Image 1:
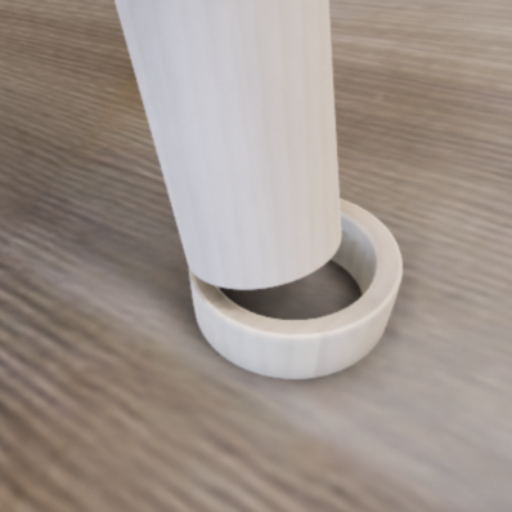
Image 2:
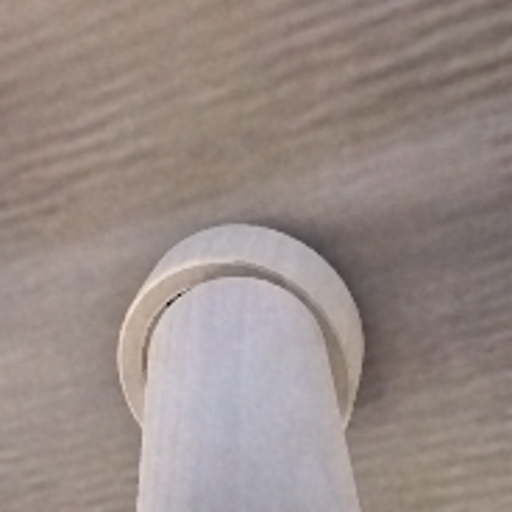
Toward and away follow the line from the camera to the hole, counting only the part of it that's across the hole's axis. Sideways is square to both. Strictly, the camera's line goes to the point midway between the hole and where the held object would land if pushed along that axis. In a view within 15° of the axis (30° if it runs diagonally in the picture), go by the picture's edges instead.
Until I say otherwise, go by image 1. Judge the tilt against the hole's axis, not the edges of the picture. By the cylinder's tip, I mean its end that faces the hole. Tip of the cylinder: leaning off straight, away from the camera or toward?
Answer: Toward
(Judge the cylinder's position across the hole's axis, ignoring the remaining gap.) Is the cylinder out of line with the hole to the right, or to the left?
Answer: left
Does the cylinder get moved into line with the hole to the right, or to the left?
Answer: right
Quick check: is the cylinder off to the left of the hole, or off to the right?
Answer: It's off to the left.
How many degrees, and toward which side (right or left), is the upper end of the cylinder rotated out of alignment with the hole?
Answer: 9° to the left
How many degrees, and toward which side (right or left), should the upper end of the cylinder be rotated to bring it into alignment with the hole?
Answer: 9° to the right
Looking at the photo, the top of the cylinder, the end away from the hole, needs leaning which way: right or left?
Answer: right
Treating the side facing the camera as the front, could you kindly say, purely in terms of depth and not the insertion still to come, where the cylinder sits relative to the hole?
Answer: In front of it
